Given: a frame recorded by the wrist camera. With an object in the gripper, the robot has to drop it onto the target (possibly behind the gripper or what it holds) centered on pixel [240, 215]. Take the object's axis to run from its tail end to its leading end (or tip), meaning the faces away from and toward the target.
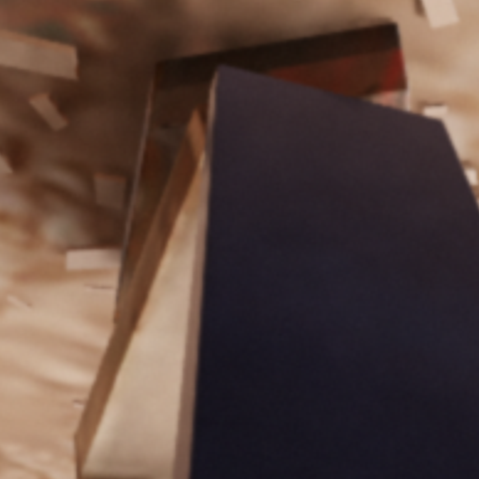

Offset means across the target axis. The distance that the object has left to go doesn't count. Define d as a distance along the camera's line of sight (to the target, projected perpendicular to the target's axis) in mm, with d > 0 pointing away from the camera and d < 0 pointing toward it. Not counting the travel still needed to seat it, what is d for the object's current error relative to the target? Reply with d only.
-0.8
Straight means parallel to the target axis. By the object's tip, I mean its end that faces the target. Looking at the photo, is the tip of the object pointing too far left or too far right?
It's pointing too far left.
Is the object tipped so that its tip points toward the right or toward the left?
Its tip points toward the left.
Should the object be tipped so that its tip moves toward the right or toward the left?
Its tip should move toward the right.
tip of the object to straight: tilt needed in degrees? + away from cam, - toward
-13°
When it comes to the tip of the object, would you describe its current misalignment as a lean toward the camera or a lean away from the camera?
Away
